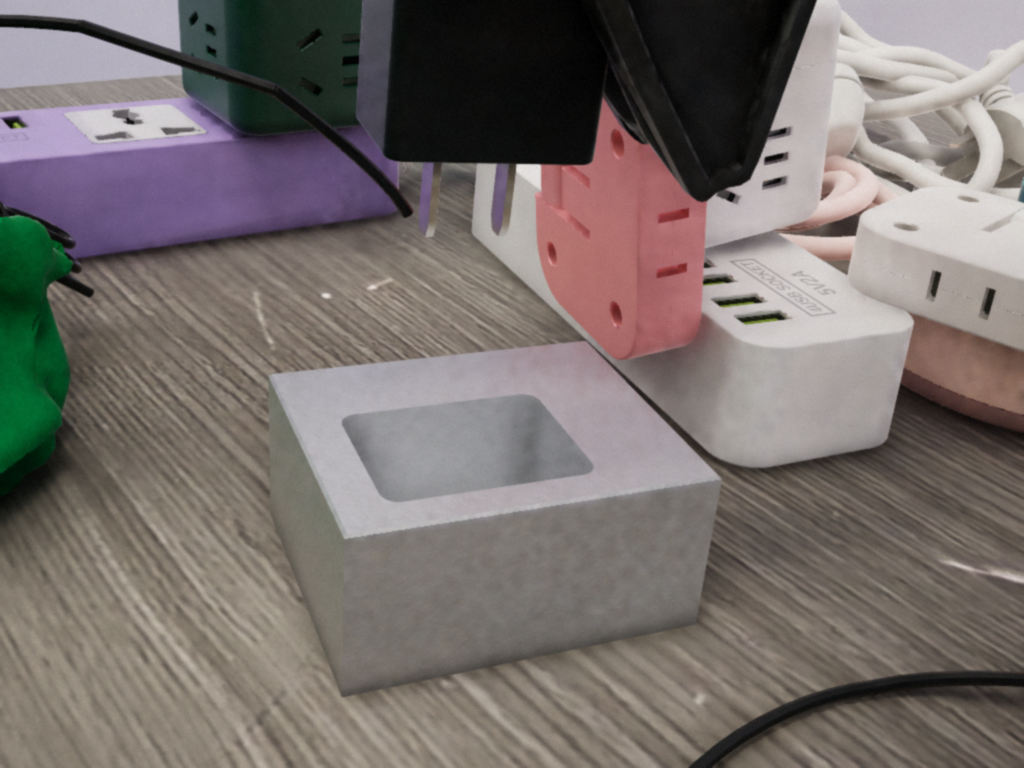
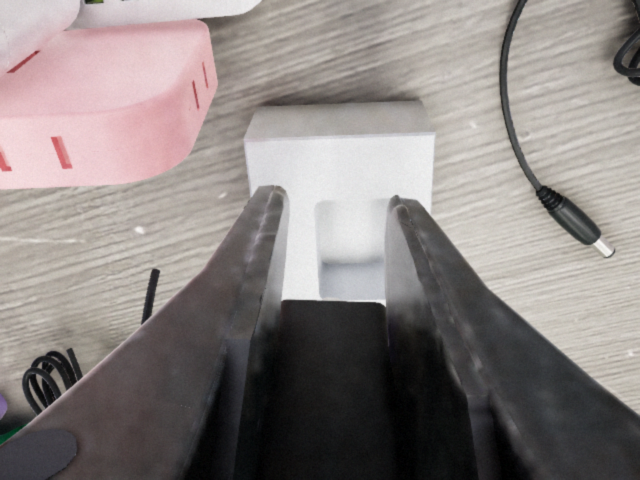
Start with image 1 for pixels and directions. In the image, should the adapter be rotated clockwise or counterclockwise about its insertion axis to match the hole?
counterclockwise

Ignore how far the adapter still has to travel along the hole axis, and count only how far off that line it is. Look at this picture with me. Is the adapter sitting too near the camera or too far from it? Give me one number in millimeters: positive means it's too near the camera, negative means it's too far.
-9 mm

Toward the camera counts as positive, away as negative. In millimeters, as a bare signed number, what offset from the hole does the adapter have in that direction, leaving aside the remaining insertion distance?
-9

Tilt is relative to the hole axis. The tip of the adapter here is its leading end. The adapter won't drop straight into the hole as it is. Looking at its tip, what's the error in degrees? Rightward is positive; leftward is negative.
-2.3°

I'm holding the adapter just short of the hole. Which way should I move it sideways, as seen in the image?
Right.
